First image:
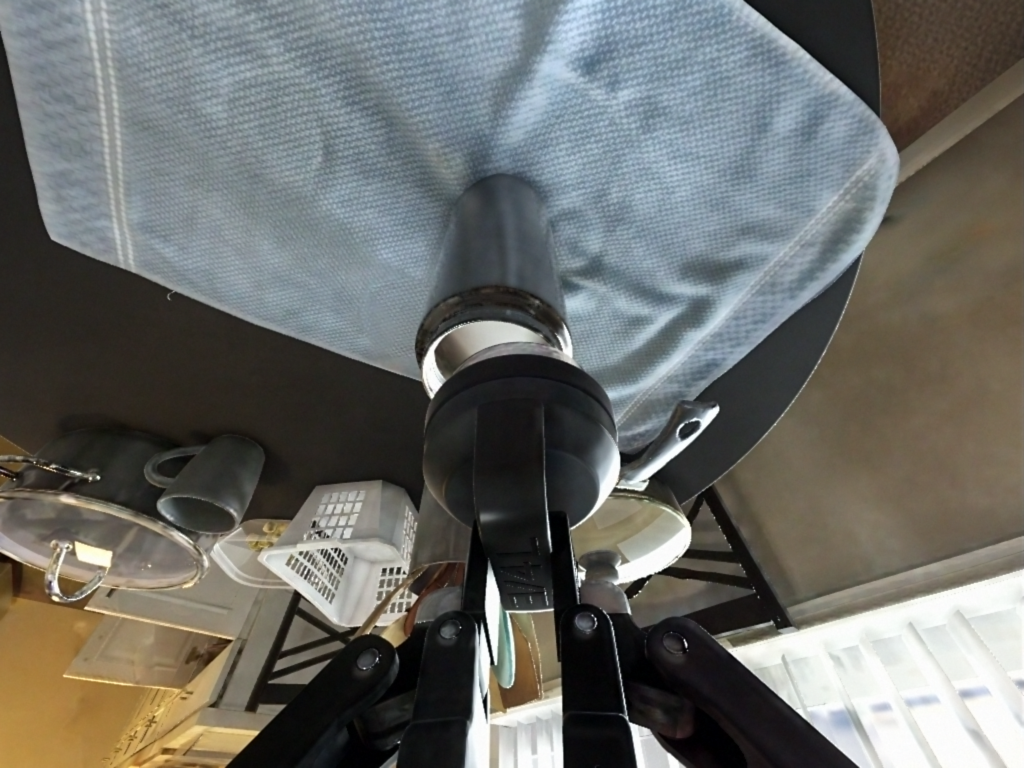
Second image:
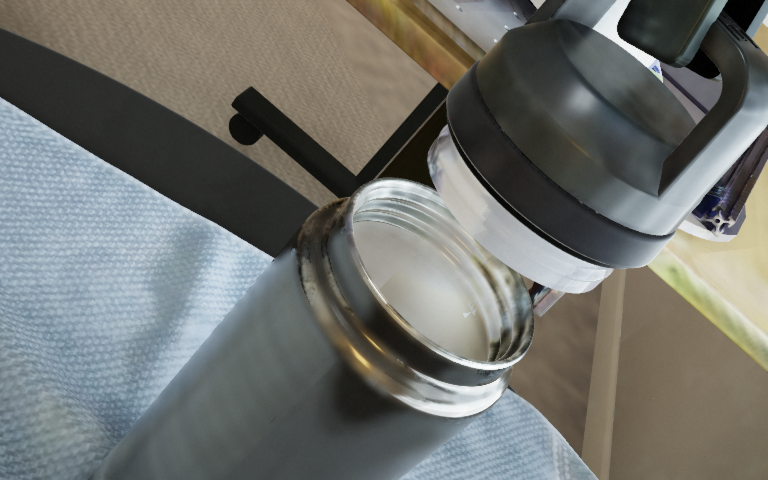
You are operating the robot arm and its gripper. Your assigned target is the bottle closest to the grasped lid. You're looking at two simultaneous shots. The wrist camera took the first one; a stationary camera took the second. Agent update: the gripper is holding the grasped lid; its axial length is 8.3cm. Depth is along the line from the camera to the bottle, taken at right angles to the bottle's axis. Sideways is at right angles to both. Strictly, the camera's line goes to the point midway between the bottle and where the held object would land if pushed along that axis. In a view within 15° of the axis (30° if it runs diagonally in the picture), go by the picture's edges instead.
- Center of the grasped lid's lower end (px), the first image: [519, 404]
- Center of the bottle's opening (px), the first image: [493, 379]
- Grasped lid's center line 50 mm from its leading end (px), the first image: [521, 492]
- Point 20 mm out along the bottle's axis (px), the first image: [492, 407]
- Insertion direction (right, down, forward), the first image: [-0.01, -0.67, 0.75]
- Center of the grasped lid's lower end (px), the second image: [516, 210]
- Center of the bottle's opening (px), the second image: [446, 266]
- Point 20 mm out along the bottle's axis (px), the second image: [486, 227]
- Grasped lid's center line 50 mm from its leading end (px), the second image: [624, 90]
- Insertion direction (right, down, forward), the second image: [-0.57, 0.60, 0.56]
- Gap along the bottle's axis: 24.3 mm
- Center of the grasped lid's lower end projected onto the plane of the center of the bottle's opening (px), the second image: [468, 256]
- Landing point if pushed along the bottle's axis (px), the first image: [518, 370]
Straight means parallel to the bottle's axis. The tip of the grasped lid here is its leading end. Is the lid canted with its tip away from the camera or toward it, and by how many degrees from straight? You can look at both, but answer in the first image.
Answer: Tip away from the camera, 4.8°
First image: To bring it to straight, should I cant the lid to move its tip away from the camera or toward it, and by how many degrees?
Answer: Tip toward the camera, 4.8°
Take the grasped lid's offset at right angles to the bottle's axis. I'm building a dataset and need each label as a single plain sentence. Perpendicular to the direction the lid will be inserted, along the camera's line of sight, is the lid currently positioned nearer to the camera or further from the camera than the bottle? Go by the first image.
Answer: It is positioned nearer to the camera.
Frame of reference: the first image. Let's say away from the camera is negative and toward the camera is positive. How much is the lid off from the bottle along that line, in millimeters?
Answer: +6.3 mm
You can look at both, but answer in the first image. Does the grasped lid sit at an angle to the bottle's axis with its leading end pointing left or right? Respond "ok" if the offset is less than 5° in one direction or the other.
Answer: ok
